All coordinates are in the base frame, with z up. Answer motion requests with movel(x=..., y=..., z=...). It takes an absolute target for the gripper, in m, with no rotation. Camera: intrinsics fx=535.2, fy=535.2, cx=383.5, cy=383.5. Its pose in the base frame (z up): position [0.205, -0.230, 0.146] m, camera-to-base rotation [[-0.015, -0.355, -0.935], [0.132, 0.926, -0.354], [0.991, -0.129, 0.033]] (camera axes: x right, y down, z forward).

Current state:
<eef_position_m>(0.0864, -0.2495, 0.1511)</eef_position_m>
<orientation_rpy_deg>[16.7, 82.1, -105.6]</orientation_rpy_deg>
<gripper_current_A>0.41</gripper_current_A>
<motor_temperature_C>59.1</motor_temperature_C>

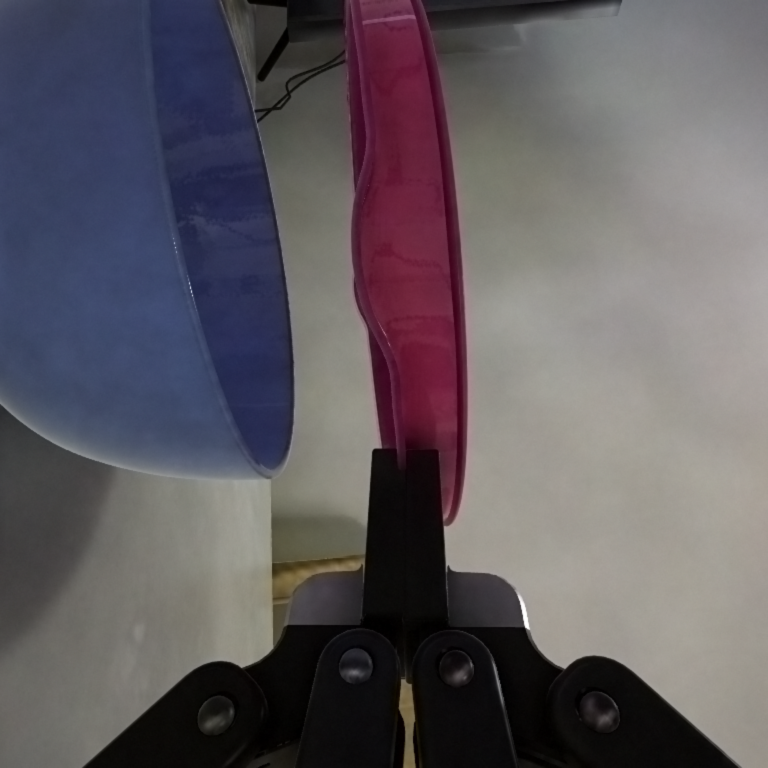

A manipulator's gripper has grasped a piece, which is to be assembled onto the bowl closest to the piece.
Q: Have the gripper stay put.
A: movel(x=0.0864, y=-0.2495, z=0.1511)
